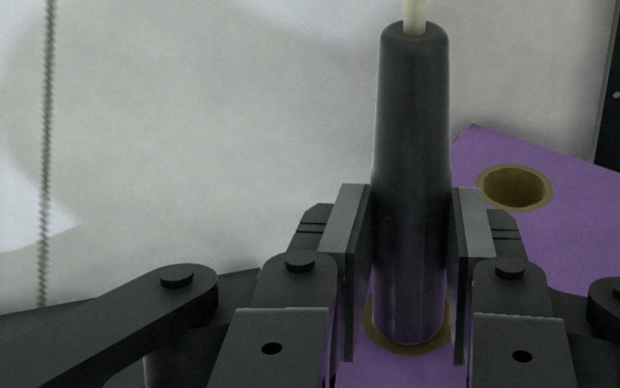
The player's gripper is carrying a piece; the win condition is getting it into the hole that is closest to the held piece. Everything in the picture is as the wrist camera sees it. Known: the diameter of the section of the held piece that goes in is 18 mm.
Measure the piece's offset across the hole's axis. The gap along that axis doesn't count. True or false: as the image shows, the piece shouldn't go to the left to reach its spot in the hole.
True
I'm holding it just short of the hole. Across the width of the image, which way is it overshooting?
To the left.
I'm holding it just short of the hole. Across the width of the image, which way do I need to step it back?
To the right.
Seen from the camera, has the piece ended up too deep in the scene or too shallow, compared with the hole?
Too shallow
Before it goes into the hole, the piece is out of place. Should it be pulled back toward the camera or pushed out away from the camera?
Pushed out
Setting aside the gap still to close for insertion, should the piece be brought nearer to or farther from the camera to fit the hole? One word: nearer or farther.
farther
